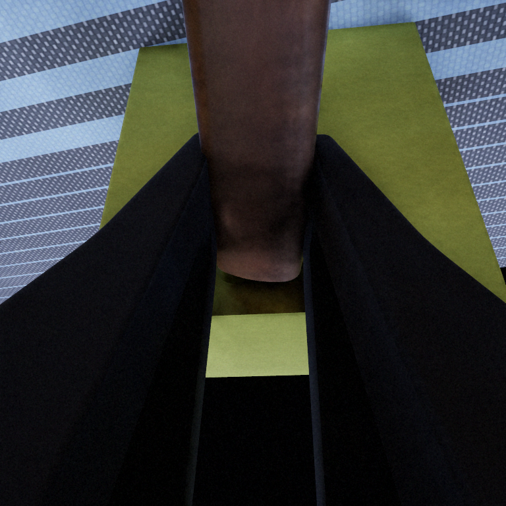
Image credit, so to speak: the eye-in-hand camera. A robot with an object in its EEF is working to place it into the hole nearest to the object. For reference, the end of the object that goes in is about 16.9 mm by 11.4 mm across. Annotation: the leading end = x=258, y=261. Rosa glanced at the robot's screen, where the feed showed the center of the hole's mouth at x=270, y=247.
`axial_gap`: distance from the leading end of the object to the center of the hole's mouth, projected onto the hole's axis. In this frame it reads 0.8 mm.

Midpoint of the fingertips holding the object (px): x=262, y=161
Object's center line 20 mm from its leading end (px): x=258, y=192
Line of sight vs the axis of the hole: 31 deg
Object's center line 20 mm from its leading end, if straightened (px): x=248, y=202
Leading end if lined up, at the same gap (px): x=270, y=245
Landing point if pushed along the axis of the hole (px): x=259, y=263
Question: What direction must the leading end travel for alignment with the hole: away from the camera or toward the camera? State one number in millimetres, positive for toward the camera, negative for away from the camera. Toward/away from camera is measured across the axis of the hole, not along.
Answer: -3.6
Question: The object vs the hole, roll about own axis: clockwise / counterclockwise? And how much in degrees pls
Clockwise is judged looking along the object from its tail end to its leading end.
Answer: 11 deg clockwise
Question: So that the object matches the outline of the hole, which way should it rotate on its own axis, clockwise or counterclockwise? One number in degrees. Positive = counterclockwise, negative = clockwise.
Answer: 11
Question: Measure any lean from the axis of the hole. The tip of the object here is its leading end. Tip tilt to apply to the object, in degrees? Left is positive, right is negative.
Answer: -5°
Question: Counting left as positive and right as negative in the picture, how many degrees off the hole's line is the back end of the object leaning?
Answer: -5°
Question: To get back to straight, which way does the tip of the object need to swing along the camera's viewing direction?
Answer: Away from the camera
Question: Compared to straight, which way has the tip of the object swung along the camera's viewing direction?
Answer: Toward the camera
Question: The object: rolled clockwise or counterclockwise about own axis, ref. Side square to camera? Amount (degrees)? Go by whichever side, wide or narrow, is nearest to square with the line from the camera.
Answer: 11 deg clockwise
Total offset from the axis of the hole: 4.5 mm
